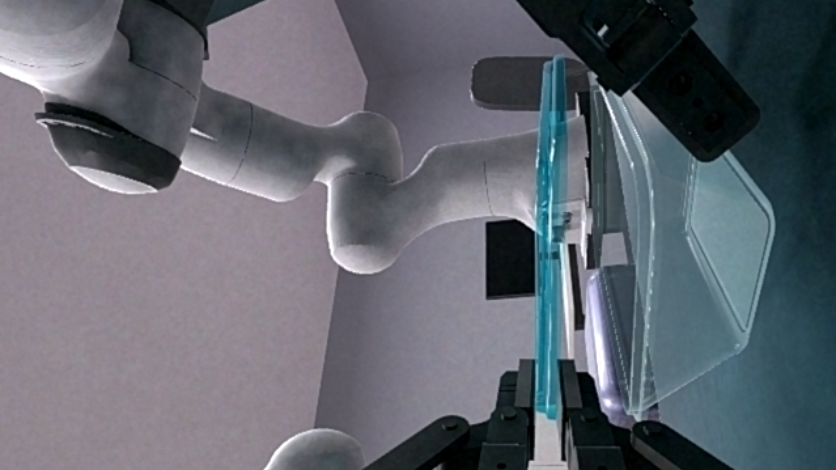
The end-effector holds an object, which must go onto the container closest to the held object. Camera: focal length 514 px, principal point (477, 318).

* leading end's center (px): (560, 231)
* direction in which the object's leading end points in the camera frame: [0.99, 0.02, -0.14]

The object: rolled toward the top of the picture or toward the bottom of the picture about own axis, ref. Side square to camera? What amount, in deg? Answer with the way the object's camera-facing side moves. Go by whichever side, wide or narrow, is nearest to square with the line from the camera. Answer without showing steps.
29° down

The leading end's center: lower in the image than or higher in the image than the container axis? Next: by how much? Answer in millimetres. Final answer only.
2.1 mm higher

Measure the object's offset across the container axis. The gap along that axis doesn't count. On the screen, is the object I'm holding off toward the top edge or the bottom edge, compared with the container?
top

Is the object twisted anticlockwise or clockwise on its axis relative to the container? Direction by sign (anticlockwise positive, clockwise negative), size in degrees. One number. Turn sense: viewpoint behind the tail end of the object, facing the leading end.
+1

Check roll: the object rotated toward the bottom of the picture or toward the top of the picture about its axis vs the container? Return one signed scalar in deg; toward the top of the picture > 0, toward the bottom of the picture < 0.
+1
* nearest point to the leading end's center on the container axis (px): (560, 236)
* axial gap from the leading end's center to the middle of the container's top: 21.3 mm
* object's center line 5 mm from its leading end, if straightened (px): (548, 232)
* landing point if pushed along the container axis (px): (610, 226)
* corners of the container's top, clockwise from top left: (590, 58), (642, 186), (629, 434), (593, 251)
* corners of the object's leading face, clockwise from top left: (563, 43), (569, 167), (556, 453), (556, 257)

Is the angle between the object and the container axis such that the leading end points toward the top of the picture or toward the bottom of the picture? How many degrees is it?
6° down

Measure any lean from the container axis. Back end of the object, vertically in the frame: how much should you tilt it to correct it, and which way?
6°, down
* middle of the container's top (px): (608, 231)
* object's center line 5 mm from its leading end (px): (548, 231)

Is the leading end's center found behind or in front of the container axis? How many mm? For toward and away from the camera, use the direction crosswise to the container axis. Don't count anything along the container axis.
Unclear from this view: probably between 13.0 mm in front and 9.0 mm behind. A closer look or another angle would help.
